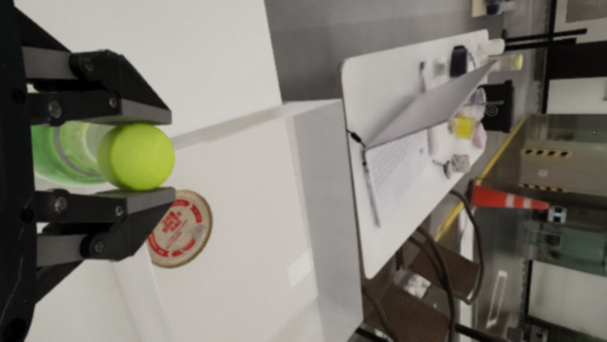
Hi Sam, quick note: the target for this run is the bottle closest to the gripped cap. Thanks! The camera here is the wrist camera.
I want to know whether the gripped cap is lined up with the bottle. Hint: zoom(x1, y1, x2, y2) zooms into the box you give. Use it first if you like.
zoom(50, 80, 200, 230)
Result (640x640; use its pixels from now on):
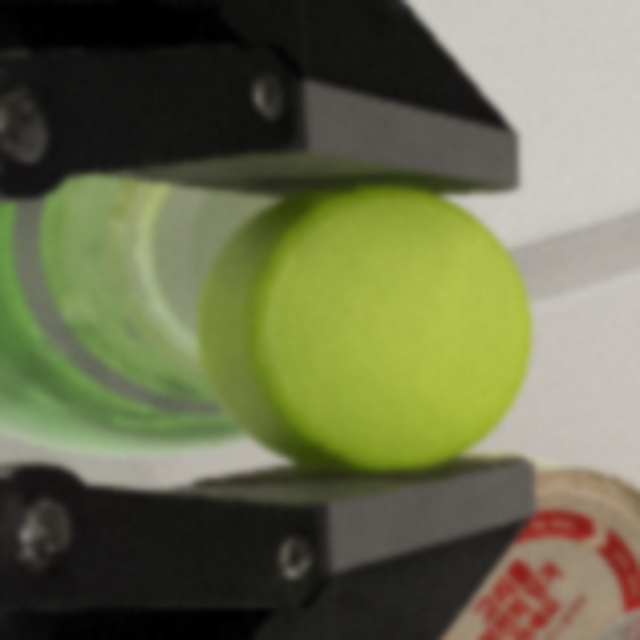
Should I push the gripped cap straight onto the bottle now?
Not yet. Tilt the gripped cap's tail end 6° toward the bottom of the picture, pivoting on its leading end. Move the gripped cap 7 mm toward the top of the picture and 1 mm away from the viewer. Then slide it straight on.
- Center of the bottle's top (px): (315, 258)
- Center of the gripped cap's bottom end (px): (349, 330)
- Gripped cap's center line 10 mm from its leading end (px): (396, 329)
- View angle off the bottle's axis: 22°
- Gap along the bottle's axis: 13 mm
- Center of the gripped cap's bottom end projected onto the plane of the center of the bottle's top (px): (300, 321)
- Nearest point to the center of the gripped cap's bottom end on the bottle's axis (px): (365, 264)
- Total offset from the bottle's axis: 7 mm
